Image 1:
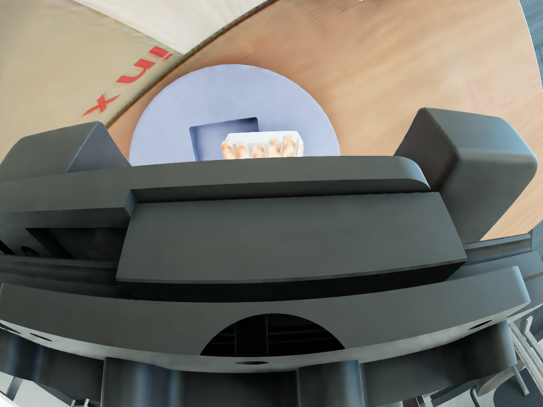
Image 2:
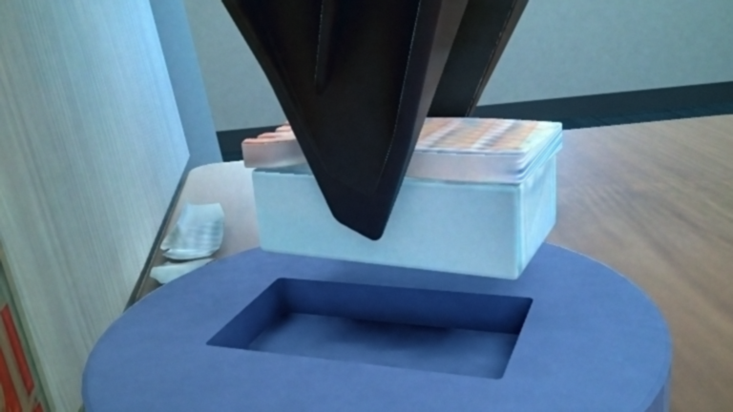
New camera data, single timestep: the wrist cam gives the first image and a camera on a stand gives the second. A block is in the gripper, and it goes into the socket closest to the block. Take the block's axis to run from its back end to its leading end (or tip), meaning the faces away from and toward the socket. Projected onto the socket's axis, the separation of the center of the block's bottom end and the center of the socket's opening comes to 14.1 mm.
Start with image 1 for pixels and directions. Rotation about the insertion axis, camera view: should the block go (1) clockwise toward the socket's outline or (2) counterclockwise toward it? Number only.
2
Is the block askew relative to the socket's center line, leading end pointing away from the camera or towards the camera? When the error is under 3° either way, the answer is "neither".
neither
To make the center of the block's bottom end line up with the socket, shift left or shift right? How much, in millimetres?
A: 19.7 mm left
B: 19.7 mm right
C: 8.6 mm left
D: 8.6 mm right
A
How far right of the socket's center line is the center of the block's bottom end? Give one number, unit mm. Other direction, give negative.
19.7
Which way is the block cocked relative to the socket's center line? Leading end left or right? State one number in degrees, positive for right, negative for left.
0
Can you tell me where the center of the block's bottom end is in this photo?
(264, 189)
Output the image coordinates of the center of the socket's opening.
(232, 178)
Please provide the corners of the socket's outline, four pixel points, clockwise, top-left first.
(188, 127), (257, 116), (271, 223), (212, 230)
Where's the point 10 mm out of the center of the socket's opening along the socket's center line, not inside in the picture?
(230, 184)
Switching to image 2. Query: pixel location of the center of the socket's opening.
(373, 320)
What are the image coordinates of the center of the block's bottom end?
(408, 239)
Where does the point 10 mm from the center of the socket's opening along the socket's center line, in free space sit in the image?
(370, 282)
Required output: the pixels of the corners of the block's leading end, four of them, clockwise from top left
(259, 252), (326, 206), (556, 225), (518, 282)
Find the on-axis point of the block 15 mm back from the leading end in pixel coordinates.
(405, 183)
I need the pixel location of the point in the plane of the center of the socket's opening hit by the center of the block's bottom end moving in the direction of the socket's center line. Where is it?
(411, 289)
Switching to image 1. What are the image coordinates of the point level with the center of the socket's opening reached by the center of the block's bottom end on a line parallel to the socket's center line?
(264, 180)
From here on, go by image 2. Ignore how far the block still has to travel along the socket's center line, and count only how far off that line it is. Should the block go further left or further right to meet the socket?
left
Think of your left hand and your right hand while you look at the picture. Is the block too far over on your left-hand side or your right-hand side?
It's too far over on the right-hand side.
